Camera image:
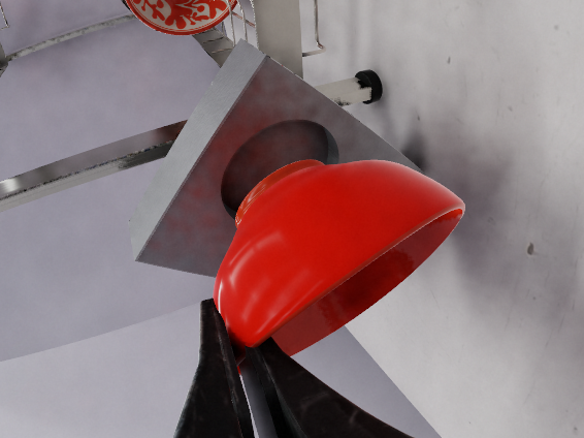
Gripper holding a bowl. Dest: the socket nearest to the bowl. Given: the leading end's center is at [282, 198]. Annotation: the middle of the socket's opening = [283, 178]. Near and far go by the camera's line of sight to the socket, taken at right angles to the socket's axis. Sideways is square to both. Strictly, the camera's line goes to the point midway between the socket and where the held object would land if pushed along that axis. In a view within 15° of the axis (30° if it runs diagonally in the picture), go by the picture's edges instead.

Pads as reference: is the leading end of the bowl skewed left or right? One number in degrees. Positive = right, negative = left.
-16
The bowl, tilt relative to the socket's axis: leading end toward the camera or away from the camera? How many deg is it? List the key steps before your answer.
If it were straight, the bowl would be seen about 47° from end-on
It's seen about 63° from end-on
Its rear end leans 63 - 47 = 16° away from the camera, so its leading end points toward the camera
So: toward, 16°
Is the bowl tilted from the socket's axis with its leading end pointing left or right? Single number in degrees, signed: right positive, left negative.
0
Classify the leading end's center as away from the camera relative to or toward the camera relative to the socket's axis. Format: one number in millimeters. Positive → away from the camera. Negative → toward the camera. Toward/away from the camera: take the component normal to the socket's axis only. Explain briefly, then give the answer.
Leading end at [282, 198], socket at [283, 178]
Gap along the axis ≈ 9.4 mm
Pushed straight in, it lands at [274, 186]
Its miss has a component of 1.0 px away from the camera
Scale that way ≈ 1.5 px/mm
Offset = 1.0 / 1.5 = 0.7 mm
So: +0.7
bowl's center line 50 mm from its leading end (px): [345, 287]
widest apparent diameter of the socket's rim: 130 px
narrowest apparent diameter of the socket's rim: 94 px
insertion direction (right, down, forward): [-0.35, -0.56, 0.75]
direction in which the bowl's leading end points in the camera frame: [-0.48, -0.70, 0.53]
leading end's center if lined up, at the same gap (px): [292, 190]
